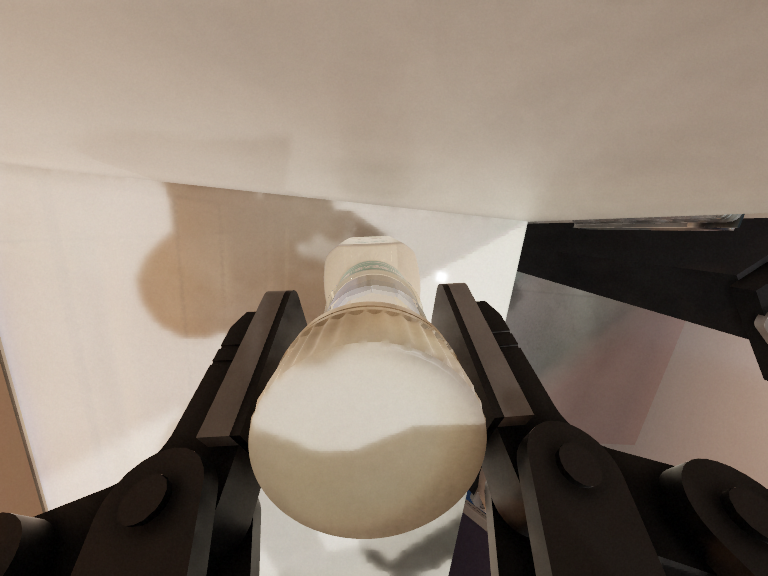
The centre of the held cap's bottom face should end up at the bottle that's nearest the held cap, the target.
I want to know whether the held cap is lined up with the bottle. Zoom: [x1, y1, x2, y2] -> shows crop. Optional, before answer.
[220, 220, 490, 490]
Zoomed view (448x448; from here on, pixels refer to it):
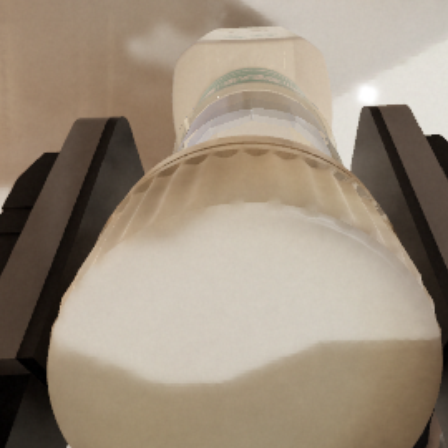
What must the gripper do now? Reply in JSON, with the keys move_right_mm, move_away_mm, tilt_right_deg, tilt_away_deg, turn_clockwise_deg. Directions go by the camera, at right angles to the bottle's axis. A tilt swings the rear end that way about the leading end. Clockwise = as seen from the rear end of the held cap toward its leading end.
{"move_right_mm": 1.7, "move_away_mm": 1.7, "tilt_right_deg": 1, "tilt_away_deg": 1, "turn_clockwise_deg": 0}
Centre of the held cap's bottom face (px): [250, 271]
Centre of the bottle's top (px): [258, 195]
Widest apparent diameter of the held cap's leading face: 286 px
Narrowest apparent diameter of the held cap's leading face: 253 px
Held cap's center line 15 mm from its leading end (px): [250, 354]
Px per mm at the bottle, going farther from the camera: 4.4
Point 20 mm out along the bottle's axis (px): [261, 247]
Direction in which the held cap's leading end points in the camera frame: [-0.05, -0.22, 0.97]
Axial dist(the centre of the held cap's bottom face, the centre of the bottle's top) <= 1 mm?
No
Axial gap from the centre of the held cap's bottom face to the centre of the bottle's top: 28.7 mm
